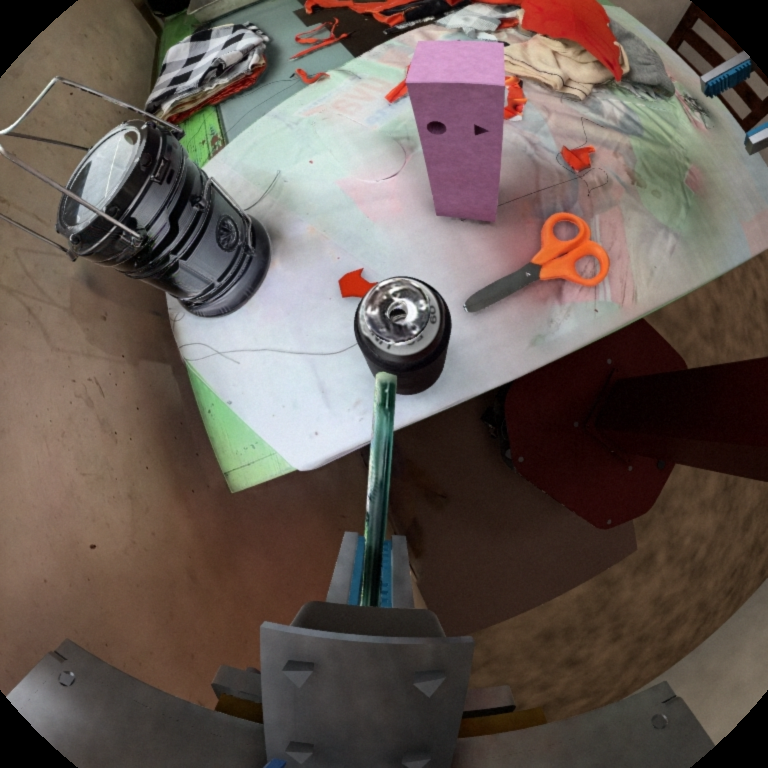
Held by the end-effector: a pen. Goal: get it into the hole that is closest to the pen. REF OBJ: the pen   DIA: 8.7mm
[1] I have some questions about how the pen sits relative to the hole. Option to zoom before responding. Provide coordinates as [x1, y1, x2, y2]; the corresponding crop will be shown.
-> [220, 40, 680, 500]
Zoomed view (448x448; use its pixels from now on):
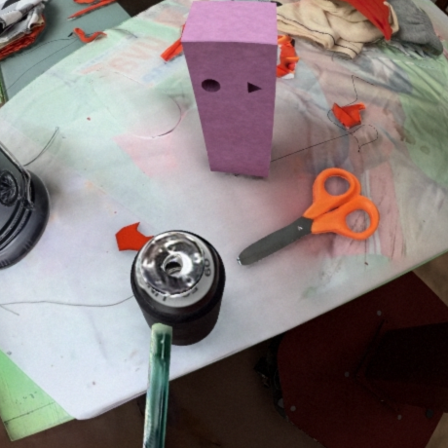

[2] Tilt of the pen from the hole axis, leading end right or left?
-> Left

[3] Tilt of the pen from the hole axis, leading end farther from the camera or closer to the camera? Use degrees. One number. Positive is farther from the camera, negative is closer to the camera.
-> 4

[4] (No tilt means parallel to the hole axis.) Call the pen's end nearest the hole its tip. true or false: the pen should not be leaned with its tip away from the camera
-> true

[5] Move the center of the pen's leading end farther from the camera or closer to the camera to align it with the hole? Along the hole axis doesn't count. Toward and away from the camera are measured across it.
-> Closer

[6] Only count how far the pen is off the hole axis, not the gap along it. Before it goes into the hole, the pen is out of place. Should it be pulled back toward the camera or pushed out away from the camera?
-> Pulled back

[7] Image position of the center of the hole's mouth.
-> [210, 85]

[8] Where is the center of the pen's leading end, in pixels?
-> [162, 324]

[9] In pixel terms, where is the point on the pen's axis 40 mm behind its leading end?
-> [155, 419]

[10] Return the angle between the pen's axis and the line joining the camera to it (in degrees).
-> 82°

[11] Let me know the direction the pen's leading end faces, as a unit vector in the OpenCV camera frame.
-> [0.07, -0.99, 0.11]

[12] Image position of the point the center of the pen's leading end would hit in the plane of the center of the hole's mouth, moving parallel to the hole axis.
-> [207, 87]

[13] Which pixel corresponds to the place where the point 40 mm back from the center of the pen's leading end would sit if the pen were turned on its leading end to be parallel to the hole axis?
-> [144, 417]
